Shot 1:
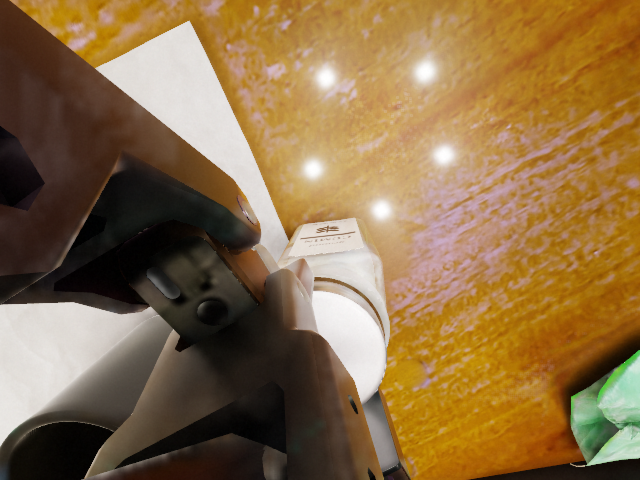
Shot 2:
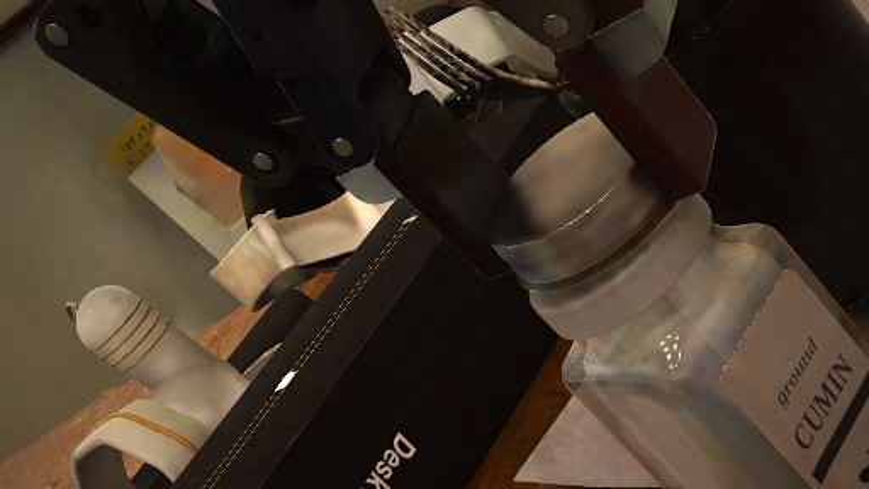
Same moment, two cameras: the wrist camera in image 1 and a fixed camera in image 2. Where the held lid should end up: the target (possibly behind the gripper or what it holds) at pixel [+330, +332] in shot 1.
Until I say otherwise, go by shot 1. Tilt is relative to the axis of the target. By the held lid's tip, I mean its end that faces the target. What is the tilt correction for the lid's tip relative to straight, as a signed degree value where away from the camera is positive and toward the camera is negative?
-5°
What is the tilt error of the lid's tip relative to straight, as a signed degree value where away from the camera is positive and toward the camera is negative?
+5°
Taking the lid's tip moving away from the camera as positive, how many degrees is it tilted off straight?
5°
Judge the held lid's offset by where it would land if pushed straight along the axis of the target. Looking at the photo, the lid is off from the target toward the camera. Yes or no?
No
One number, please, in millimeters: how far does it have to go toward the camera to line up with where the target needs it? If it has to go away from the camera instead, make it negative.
+2 mm
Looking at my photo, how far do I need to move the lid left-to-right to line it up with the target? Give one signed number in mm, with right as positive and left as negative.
+4 mm
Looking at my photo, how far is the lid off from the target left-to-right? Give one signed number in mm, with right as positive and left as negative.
-4 mm
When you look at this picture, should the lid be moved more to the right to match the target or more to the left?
right
